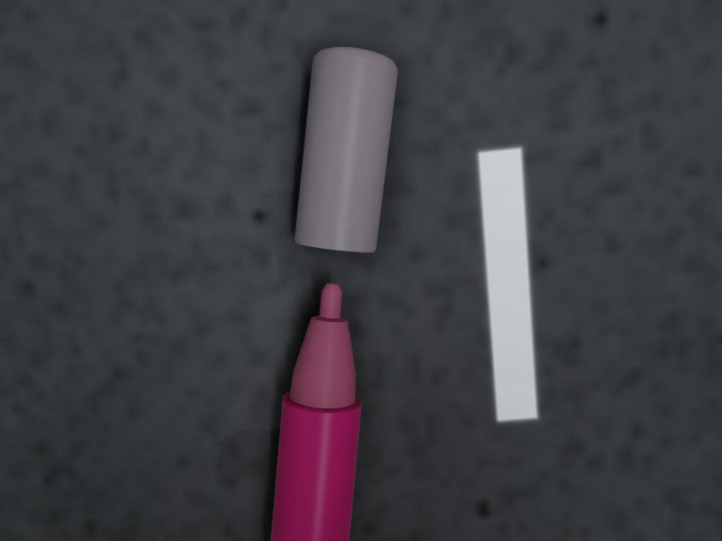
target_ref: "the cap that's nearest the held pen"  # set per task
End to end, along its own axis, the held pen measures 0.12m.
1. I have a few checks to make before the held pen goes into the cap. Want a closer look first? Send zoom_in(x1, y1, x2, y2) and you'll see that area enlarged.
zoom_in(210, 200, 410, 400)
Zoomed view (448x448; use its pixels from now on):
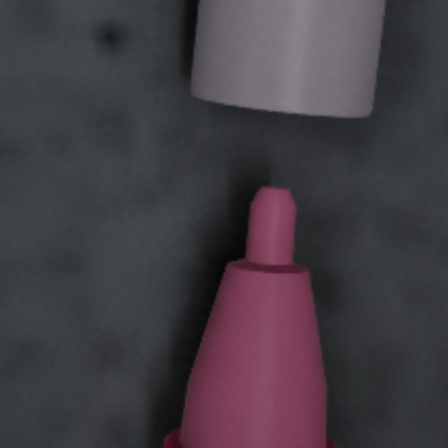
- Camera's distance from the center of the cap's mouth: 9.3 cm
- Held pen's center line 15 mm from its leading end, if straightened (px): [256, 352]
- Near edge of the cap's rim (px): [280, 110]

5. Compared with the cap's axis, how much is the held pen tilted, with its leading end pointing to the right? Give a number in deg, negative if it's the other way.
-1

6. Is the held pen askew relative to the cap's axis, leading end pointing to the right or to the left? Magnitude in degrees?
Left, 1°
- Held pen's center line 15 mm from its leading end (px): [260, 357]
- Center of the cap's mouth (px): [281, 104]
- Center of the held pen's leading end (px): [275, 188]

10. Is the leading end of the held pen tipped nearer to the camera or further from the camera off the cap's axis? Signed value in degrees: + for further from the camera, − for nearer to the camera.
5
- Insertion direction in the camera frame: [0.12, -0.99, -0.12]
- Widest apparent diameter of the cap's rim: 162 px
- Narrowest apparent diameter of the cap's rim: 13 px
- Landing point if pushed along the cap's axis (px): [284, 106]

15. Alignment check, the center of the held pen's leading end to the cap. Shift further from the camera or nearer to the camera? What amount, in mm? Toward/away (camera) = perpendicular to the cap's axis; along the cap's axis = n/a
Hard to tell from this view: somewhere between 1.0 mm nearer and 10.0 mm further. I'd look again from closer, or from another side.

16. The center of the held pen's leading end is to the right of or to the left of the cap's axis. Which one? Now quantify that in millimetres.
Right, 0.3 mm
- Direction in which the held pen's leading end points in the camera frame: [0.09, -1.00, -0.03]
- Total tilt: 5°
